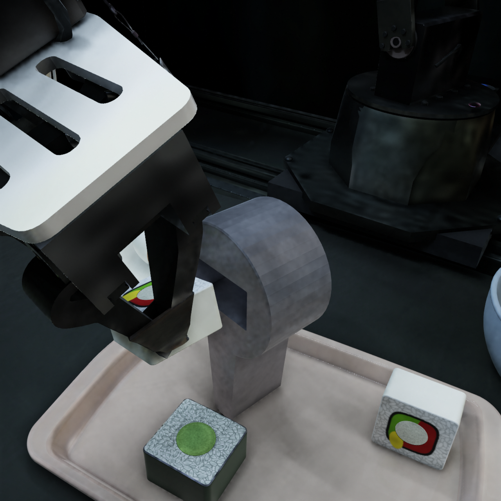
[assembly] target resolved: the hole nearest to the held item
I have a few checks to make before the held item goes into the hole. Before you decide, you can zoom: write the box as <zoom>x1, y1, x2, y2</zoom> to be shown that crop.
<zoom>140, 210, 300, 370</zoom>
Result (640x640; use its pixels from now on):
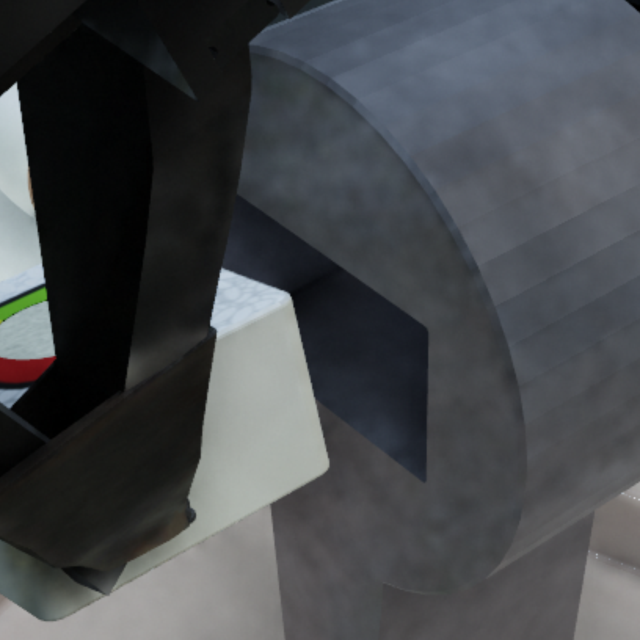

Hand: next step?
Twist the held item 16 degrees clockwise, as seen from its rear end. Move the held item 3 mm down in the image and 3 mm toward the camera. Then guide it straight in.

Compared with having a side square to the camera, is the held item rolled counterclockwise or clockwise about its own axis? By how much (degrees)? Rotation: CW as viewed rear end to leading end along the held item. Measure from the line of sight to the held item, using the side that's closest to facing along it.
27 degrees clockwise

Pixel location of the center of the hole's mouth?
x=318, y=327

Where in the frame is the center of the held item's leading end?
x=223, y=341

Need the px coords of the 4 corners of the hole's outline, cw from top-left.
x=215, y=178, x=428, y=328, x=426, y=484, x=222, y=327

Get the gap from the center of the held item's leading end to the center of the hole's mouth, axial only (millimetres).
10

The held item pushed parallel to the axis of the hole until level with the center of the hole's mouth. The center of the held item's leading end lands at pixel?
x=295, y=306

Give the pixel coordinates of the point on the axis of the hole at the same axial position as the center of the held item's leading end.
x=246, y=364

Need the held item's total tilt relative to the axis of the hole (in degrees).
1
